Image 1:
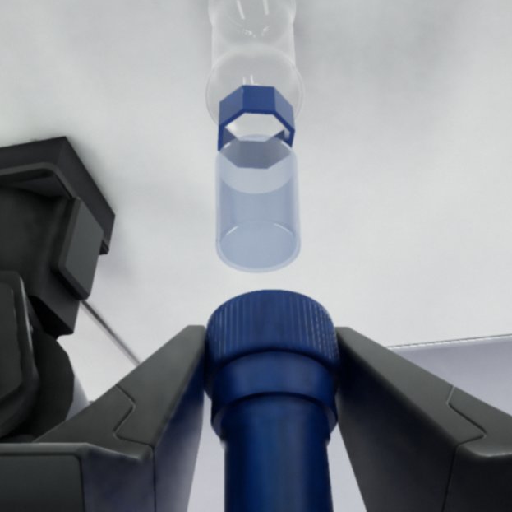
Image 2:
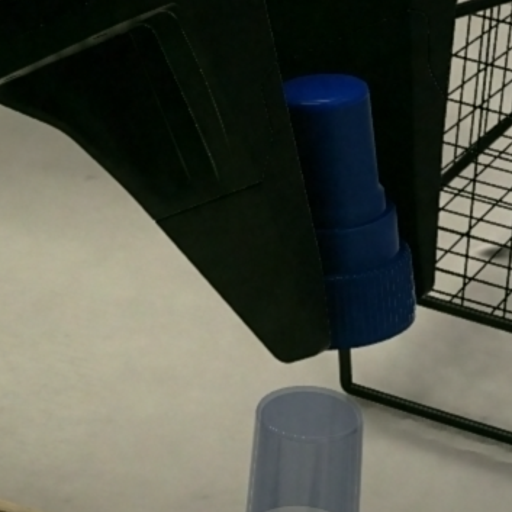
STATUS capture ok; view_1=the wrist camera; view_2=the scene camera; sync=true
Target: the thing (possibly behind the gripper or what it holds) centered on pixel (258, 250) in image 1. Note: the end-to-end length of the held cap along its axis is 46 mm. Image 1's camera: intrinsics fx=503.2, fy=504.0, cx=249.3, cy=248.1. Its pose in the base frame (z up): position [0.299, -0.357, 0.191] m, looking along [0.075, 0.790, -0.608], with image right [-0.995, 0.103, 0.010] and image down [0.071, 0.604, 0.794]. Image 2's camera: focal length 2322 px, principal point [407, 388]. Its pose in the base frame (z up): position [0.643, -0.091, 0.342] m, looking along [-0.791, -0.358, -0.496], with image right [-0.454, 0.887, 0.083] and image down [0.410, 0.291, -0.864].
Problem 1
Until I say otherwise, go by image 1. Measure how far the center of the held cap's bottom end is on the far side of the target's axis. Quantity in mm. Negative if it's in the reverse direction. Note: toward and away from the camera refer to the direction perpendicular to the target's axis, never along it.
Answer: +4

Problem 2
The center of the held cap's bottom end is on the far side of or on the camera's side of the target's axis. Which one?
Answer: far side

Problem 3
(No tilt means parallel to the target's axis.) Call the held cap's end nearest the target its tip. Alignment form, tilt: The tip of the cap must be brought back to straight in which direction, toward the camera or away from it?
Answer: The tip must be brought back 11° toward the camera.

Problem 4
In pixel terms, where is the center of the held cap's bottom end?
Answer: [269, 332]

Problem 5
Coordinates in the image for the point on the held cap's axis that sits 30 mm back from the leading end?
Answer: [276, 468]

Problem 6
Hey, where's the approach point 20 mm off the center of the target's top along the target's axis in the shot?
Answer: [260, 324]

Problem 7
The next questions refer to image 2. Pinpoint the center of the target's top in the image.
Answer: [309, 410]

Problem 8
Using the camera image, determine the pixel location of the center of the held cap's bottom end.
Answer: [340, 322]

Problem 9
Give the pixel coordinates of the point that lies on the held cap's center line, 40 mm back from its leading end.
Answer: [321, 114]

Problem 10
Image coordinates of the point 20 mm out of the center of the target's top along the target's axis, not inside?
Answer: [316, 317]

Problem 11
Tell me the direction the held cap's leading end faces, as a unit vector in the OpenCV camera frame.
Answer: [0.07, 0.91, 0.41]

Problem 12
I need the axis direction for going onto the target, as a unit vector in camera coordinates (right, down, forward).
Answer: [-0.08, 0.86, 0.50]

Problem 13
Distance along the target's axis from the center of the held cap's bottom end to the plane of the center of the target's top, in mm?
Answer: 20 mm

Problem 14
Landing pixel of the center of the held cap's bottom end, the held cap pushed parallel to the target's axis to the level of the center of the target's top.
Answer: [333, 413]

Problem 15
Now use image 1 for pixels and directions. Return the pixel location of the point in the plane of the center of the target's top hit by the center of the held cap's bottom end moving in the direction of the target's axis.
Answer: [266, 259]
